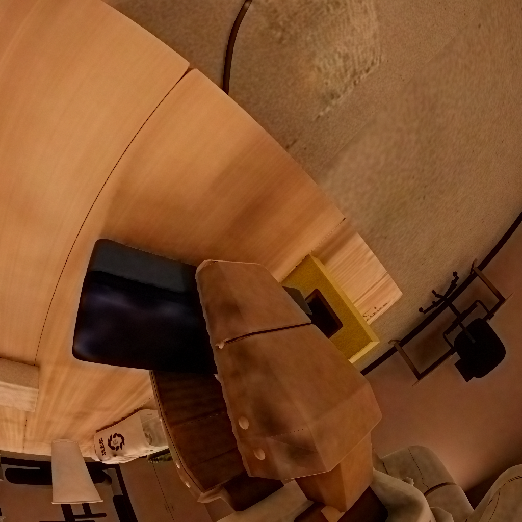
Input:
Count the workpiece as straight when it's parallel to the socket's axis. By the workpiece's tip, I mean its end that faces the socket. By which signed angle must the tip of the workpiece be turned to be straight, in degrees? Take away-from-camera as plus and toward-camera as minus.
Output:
+12°
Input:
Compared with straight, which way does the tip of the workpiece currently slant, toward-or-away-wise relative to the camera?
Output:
Toward the camera
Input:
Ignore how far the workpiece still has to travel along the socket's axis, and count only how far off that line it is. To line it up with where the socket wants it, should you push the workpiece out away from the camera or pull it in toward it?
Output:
Push out
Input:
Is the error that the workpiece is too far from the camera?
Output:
No
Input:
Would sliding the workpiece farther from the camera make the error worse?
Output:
No
